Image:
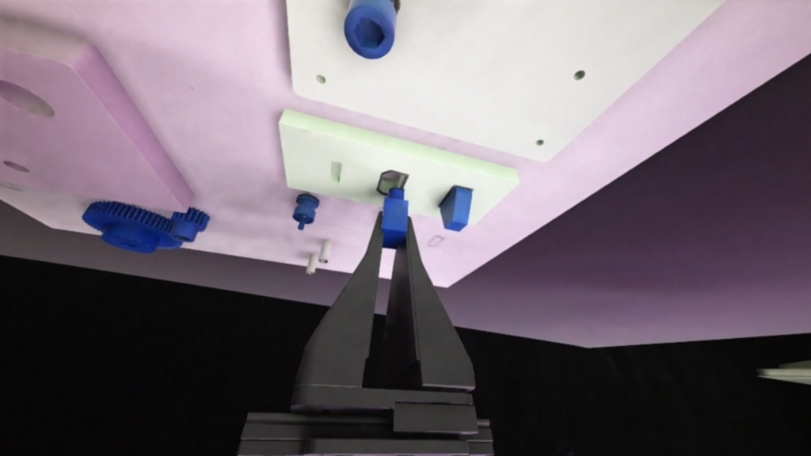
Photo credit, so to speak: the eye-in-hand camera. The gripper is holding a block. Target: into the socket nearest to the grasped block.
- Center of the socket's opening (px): [391, 184]
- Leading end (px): [394, 196]
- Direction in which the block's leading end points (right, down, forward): [0.04, -0.87, 0.49]
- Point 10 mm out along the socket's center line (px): [389, 199]
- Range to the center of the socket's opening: 15.4 cm
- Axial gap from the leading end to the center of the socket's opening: 4.3 mm
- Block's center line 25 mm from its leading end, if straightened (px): [390, 237]
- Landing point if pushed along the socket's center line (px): [395, 190]
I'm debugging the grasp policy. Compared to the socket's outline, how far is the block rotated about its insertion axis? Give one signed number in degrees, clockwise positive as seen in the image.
-5.5°
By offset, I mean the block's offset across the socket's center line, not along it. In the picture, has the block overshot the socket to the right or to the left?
It has overshot to the right.
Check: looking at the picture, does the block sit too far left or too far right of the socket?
Too far right
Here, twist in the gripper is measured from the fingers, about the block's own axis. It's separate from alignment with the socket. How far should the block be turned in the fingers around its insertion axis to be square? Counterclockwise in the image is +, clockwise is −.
-5.6°
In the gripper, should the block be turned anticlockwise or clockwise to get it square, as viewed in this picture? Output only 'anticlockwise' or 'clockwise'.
clockwise
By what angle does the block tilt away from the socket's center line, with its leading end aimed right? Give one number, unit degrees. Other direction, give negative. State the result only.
-1.1
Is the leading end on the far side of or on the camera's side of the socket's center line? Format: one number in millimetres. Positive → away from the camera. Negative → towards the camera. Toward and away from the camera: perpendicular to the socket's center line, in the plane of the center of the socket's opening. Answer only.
5.0
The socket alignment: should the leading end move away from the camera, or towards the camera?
Towards
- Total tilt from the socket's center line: 1.6°
